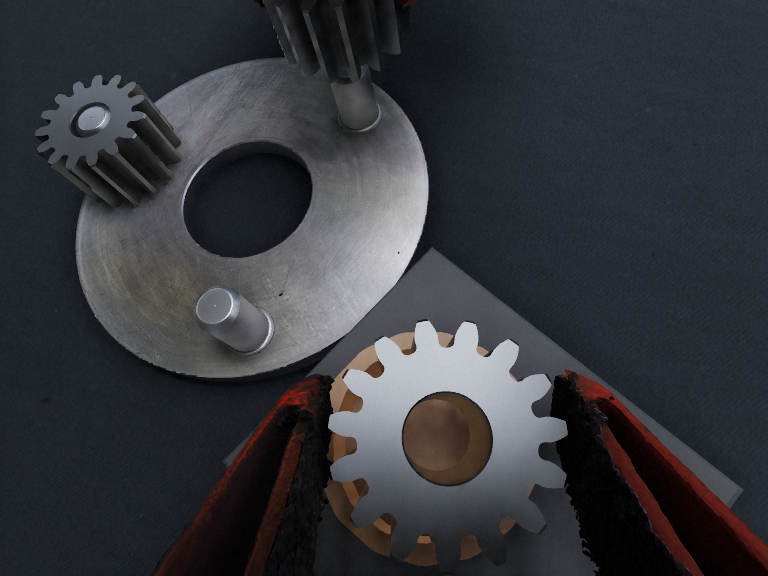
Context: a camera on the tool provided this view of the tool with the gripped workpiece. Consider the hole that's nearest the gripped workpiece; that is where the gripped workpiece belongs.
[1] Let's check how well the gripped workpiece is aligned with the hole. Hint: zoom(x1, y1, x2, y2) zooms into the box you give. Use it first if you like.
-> zoom(180, 146, 610, 576)
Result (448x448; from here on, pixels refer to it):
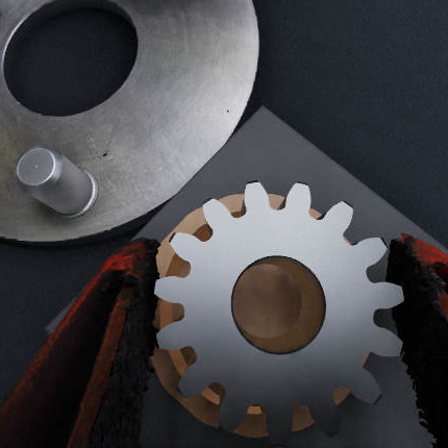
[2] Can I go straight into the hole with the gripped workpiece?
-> Not yet. Swing the gripped workpiece's upper end 6° left and 6° up in the image, pivoting on its lower end. Shift the gripped workpiece 3.5 mm left. Then slide it straight in.
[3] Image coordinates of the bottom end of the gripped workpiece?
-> (266, 300)
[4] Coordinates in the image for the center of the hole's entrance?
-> (253, 304)
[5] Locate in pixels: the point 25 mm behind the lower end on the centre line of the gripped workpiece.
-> (278, 303)
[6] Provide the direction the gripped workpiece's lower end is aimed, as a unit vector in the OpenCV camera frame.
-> [0.02, 0.27, 0.96]
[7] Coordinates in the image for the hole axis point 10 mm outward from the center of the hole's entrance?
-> (251, 301)
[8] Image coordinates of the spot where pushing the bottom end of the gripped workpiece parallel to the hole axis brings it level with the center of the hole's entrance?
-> (268, 305)
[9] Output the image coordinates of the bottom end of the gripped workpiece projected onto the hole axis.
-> (249, 299)
